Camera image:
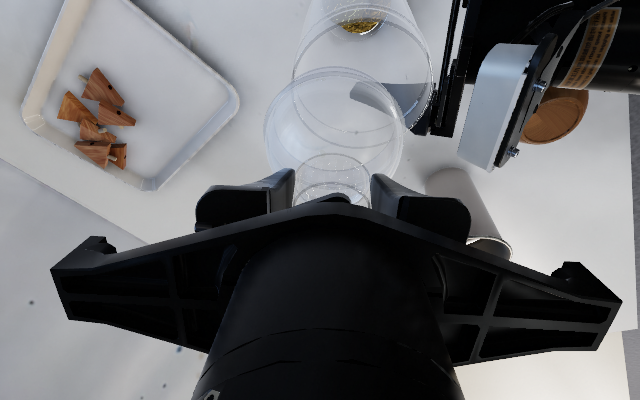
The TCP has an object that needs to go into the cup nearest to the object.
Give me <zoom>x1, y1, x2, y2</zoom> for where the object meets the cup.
<zoom>190, 0, 480, 290</zoom>
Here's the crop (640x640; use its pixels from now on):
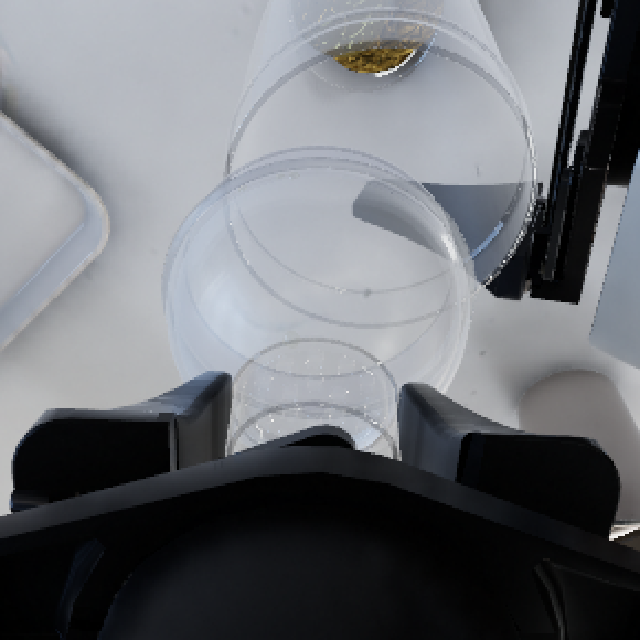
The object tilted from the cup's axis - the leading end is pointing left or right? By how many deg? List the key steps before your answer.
Leading end at (317, 276)
50 mm back along its center line: (314, 392)
If it were straight, that would be at (313, 395)
The difference has a component of 0.7 px right
At about 4.04 px/mm, that's 0.7 / 4.04 = 0.2 mm
Its back end leans asin(0.2 / 50) = 0° that way
=> 0 deg
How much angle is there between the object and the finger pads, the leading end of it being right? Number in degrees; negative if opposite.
0
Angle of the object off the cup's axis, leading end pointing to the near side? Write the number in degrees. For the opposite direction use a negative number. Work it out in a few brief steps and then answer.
If it were straight, the object would be seen about 35° from end-on
It's seen about 34° from end-on
Its back end leans 35 - 34 = 1° to the near side, so its leading end points to the far side
=> -1
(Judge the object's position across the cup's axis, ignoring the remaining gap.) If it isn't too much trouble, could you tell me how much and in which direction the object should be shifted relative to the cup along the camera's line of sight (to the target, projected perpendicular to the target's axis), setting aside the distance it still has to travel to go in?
20.4 mm toward the camera
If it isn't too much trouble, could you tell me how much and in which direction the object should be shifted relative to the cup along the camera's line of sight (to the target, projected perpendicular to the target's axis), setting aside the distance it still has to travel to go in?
20.4 mm toward the camera
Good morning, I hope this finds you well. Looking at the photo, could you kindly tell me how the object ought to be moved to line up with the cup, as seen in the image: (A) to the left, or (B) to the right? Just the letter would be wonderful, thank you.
B
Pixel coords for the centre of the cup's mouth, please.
(376, 206)
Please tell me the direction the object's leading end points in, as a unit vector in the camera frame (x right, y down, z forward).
[0.05, -0.72, 0.69]
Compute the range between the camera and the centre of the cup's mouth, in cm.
21.5 cm
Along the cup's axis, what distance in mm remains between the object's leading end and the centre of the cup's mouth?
2.4 mm
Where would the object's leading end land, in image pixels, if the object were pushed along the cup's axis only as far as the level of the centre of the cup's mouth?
(318, 271)
